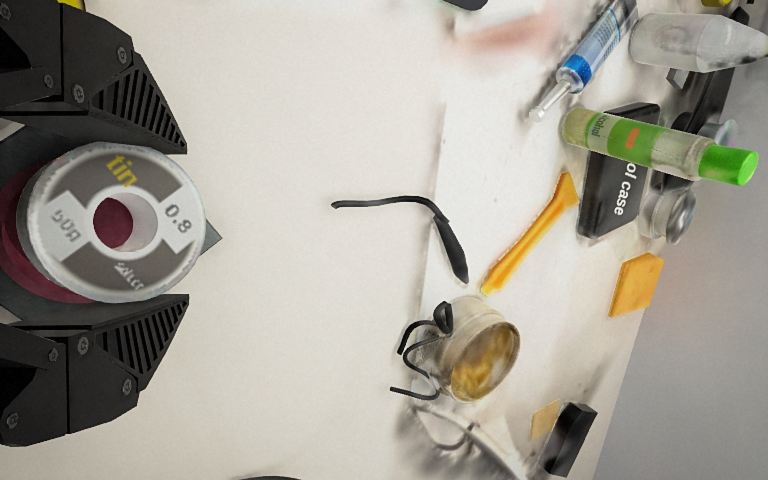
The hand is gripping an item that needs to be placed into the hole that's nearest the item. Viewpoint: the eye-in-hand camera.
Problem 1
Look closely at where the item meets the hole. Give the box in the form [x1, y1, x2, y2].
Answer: [0, 80, 310, 390]
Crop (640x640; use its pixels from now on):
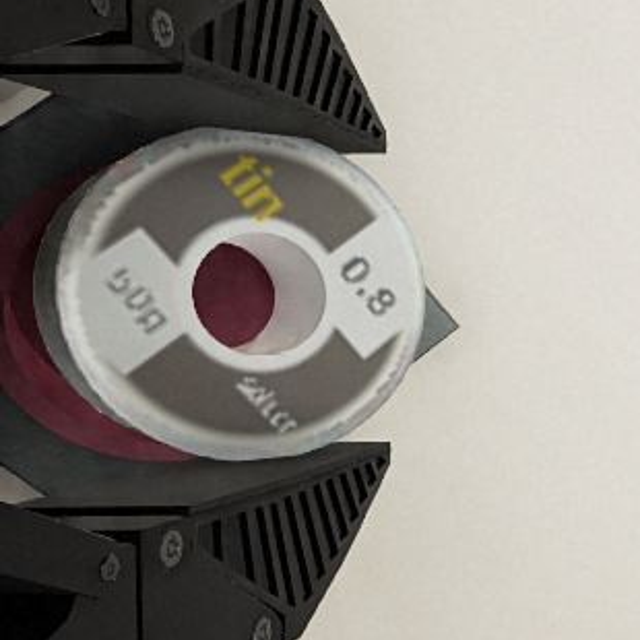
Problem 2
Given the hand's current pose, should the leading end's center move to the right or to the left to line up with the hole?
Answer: left
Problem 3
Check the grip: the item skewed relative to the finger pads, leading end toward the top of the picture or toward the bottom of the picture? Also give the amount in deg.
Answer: up, 2°
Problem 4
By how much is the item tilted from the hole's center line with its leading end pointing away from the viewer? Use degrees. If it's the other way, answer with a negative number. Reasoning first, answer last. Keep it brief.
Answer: Leading end at [215, 295]
30 mm back along its center line: [261, 297]
If it were straight, that would be at [236, 354]
The difference has a component of 45.8 px toward the viewer
At about 5.51 px/mm, that's 45.8 / 5.51 = 8.3 mm
Its tail end leans asin(8.3 / 30) = 16° that way, so its leading end points away from the viewer
Answer: 16
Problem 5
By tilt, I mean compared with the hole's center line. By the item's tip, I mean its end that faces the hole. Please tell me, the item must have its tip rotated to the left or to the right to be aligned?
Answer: To the right.
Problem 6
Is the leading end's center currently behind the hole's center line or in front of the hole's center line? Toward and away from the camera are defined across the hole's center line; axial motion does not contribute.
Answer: in front
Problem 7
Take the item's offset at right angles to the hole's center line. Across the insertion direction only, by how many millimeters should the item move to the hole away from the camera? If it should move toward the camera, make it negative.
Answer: +8.7 mm
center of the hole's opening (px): [182, 315]
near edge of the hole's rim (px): [137, 177]
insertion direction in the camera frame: [-0.54, -0.36, 0.76]
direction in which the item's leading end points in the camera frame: [-0.67, -0.04, 0.74]
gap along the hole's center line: 16.4 mm
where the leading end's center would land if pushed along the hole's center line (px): [206, 268]
